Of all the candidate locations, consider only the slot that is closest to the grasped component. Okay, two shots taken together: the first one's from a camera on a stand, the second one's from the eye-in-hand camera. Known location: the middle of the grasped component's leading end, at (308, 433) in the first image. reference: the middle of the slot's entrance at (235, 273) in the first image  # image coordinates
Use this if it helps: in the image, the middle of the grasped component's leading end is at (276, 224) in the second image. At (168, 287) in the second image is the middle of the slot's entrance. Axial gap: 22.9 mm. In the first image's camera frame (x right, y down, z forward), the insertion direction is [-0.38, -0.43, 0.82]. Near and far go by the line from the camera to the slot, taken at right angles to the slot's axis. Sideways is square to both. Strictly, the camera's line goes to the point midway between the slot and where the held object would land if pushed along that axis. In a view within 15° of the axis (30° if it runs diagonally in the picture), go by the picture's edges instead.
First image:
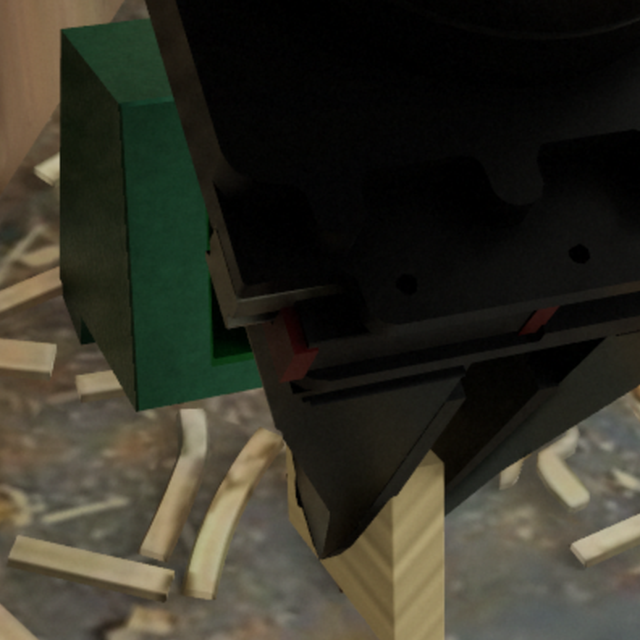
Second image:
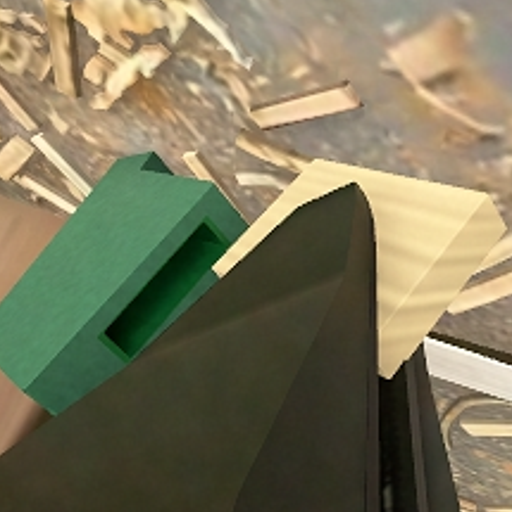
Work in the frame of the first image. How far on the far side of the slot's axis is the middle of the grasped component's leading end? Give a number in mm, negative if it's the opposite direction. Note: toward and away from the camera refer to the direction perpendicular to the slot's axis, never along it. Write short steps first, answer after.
The first image: leading end at (308, 433), slot at (235, 273)
The second image: leading end at (276, 224), slot at (168, 287)
Let g be the gap along the axis, d the offset away from the first image's camera, and s the offset to the right in the first image
s ≈ -5.9 mm
In the first image it looks 27.4 mm out along the axis: 0.53 g + 0.85 d + 0.02 s = 27.4
In the second image it looks 13.7 mm out along the axis: 0.51 g - 0.17 d - 0.84 s = 13.7
Solving: g = 23.1 mm, d = 18.0 mm
So: 18.0

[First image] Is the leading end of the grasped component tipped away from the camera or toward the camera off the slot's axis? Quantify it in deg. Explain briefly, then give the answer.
Leading end at (308, 433)
30 mm back along its center line: (380, 517)
If it were straight, that would be at (380, 533)
The difference has a component of 11.8 px toward the camera
At about 5.21 px/mm, that's 11.8 / 5.21 = 2.3 mm
Its rear end leans asin(2.3 / 30) = 4° that way, so its leading end points away from the camera
So: away, 4 degrees

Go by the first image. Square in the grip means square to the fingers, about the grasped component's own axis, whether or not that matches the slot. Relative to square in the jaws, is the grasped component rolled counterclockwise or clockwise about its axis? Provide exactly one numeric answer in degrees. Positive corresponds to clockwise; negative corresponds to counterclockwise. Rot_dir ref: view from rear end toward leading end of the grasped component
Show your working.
Across its leading end, its midline runs from (285, 437) to (331, 428)
Square in the fingers, that would run from (285, 438) to (331, 428)
So it's rolled about 0°
So: 0

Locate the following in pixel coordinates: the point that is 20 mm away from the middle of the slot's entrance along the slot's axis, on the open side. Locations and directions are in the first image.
(276, 326)

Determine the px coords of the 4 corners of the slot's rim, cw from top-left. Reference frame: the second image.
(203, 220), (226, 247), (130, 358), (102, 333)

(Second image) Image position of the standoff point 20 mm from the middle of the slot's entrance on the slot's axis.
(218, 308)

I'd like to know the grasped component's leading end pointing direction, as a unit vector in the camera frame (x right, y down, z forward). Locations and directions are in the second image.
[-0.59, -0.13, 0.79]

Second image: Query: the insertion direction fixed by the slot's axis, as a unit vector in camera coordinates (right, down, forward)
[-0.65, -0.07, 0.76]

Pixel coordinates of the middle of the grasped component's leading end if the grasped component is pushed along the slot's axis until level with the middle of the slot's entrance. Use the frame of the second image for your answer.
(214, 210)

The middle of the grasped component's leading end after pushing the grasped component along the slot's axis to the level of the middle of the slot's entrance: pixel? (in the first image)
(261, 367)

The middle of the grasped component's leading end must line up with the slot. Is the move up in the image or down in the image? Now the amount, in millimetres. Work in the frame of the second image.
down, 18.6 mm

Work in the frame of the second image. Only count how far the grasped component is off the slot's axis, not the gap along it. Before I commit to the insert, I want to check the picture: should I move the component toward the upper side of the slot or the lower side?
Move it toward the lower side in the picture.

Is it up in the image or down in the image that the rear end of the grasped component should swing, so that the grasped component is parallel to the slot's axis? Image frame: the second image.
up

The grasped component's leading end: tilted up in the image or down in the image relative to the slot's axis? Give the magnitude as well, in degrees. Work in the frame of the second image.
up, 4 degrees
